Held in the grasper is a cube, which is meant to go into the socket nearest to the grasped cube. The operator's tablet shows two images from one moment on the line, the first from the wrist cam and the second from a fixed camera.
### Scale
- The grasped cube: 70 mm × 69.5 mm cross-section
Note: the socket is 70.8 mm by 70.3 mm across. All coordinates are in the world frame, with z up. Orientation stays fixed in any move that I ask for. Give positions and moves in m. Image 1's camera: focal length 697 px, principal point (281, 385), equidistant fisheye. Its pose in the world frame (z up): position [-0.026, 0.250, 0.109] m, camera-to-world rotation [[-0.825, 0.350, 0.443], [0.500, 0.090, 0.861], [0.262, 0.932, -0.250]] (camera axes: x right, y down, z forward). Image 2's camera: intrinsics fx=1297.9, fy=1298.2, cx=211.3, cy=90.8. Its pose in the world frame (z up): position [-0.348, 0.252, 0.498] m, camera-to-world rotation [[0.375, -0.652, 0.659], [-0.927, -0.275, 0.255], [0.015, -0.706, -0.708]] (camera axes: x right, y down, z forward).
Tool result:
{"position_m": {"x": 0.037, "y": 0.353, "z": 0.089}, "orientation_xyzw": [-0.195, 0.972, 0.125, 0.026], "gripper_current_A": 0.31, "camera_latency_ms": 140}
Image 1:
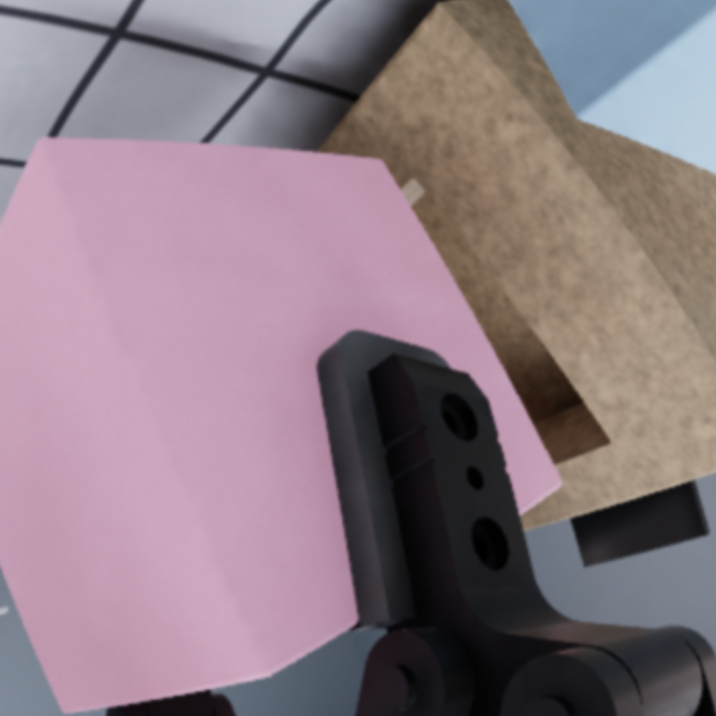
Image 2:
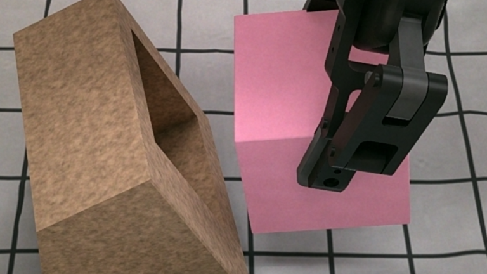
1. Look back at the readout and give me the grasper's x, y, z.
{"x": 0.037, "y": 0.353, "z": 0.089}
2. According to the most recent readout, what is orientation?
[-0.195, 0.972, 0.125, 0.026]
